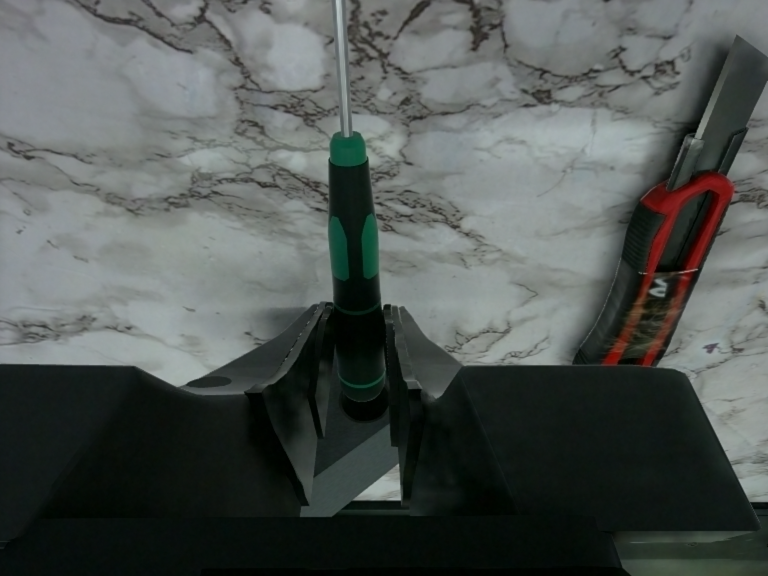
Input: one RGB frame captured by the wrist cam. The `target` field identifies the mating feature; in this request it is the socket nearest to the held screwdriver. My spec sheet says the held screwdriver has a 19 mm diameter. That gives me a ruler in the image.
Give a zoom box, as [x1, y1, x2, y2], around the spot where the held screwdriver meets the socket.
[260, 210, 470, 420]
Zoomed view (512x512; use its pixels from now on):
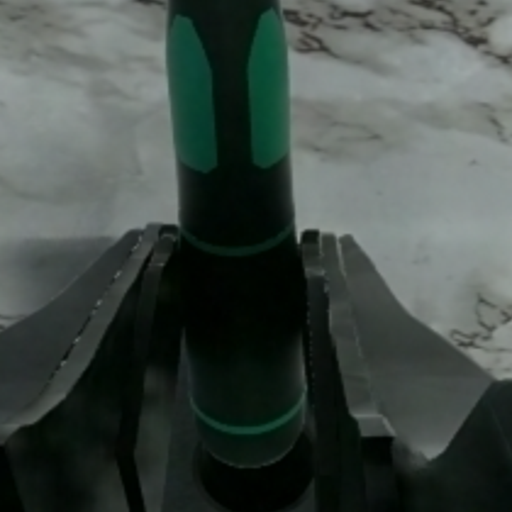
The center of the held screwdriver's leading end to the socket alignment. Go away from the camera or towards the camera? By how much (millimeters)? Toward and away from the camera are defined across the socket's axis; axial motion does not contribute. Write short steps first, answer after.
Leading end at (250, 429), socket at (256, 461)
Gap along the axis ≈ 6.5 mm
Pushed straight in, it lands at (252, 452)
Its miss has a component of 9.8 px away from the camera
Scale that way ≈ 4.9 px/mm
Offset = 9.8 / 4.9 = 2.0 mm
=> 2.0 mm towards
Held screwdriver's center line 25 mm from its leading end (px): (244, 329)
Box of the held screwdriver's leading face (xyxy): [200, 390, 300, 472]
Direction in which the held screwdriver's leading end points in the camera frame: [0.01, 0.77, 0.64]
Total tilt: 1 deg
